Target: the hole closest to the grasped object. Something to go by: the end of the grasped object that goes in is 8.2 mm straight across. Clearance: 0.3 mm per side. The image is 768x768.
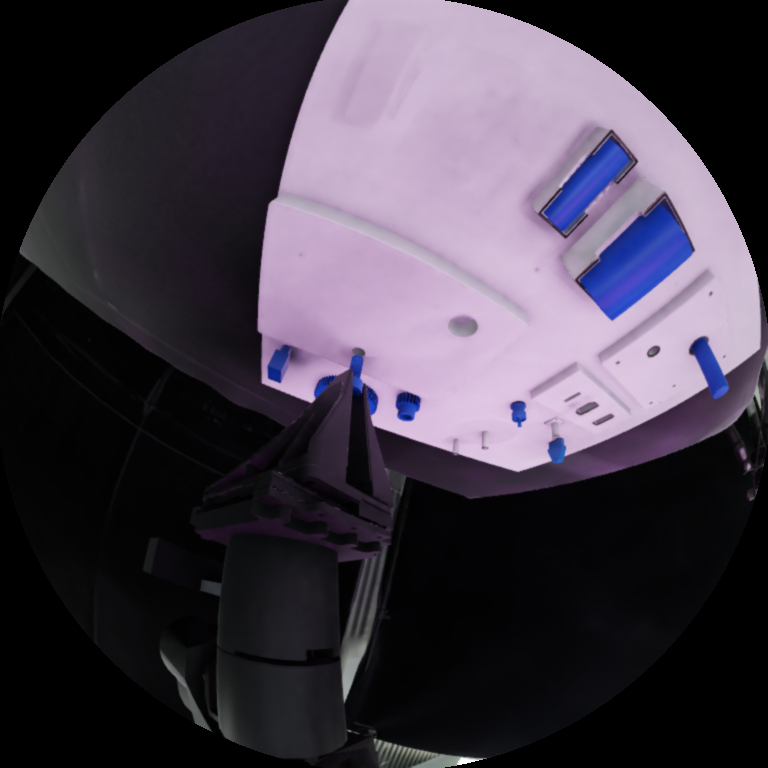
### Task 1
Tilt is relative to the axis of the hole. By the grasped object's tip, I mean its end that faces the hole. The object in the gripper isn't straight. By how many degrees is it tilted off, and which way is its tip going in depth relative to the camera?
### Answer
5.8°, tip away from the camera
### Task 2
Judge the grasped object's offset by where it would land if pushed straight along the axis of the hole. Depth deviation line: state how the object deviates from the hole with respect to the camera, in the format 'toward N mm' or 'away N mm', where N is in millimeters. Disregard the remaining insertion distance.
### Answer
away 3 mm
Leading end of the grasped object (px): [357, 359]
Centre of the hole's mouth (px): [358, 352]
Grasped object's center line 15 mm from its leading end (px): [354, 375]
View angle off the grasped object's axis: 48.0°
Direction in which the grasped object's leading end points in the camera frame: [0.08, -0.79, 0.61]
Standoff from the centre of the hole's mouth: 3 mm
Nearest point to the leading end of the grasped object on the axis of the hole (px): [357, 356]
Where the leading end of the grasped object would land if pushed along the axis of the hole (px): [358, 355]
